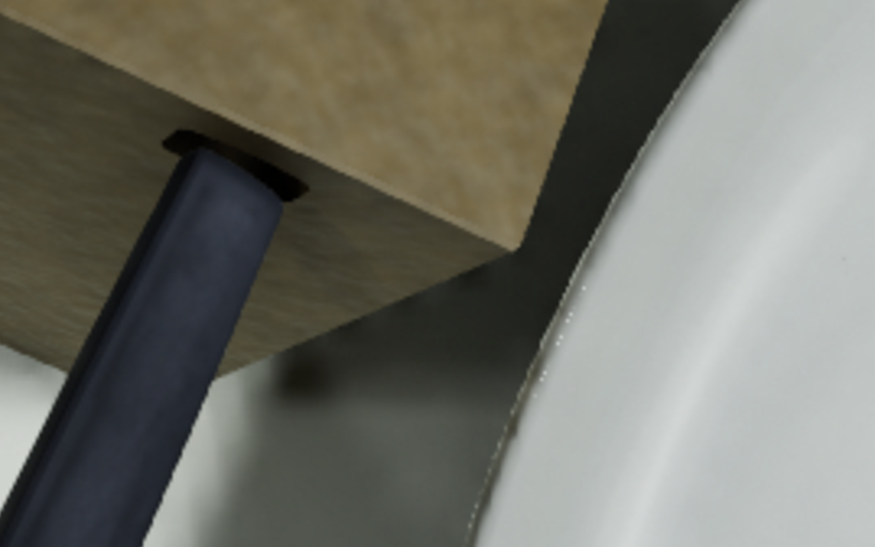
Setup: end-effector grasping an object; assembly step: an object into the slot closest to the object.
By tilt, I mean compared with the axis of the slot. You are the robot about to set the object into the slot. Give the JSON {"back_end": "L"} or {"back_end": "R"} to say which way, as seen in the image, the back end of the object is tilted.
{"back_end": "L"}
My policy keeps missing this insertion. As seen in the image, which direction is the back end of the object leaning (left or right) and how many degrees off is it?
Left, 4 degrees
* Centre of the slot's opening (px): (236, 165)
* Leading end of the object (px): (239, 170)
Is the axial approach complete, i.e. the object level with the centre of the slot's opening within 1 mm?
Yes
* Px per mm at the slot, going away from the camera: 5.4
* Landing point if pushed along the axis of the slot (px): (241, 163)
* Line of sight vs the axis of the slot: 66 deg
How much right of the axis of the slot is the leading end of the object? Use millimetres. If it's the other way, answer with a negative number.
0
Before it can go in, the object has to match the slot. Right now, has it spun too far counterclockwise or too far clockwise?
clockwise
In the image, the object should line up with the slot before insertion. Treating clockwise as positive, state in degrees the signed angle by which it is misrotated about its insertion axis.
+10°
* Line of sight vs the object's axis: 67 deg
